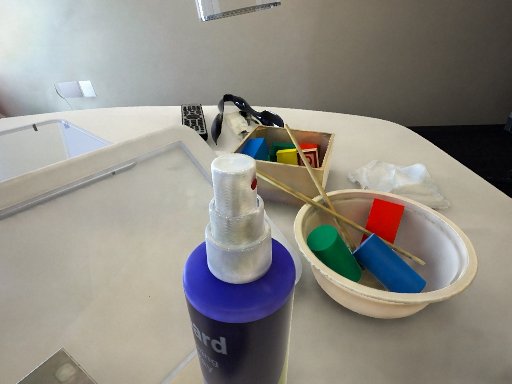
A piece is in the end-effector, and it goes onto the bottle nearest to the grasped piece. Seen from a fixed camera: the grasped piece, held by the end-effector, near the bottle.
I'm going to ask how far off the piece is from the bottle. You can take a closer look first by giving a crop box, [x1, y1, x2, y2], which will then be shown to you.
[60, 0, 350, 290]
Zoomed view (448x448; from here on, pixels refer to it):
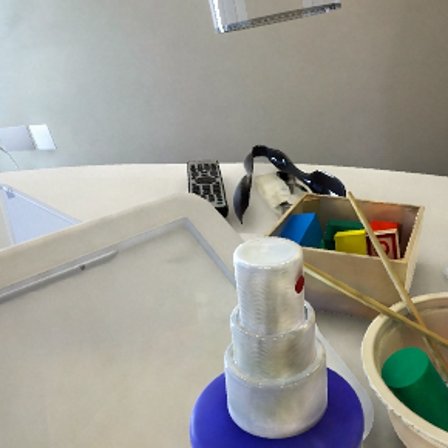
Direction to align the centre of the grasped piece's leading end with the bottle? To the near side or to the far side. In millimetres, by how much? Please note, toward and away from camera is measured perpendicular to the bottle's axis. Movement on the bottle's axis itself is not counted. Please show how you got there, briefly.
Lower end at (278, 21), bottle at (268, 250)
Gap along the axis ≈ 45.4 mm
Pushed straight on, it lands at (284, 247)
Its miss has a component of 2.2 px to the far side
Scale that way ≈ 1.92 px/mm
Offset = 2.2 / 1.92 = 1.1 mm
Answer: 1.1 mm to the near side
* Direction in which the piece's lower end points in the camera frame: [0.17, 0.86, 0.49]
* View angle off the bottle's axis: 64 degrees
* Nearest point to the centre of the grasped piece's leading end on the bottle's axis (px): (256, 21)
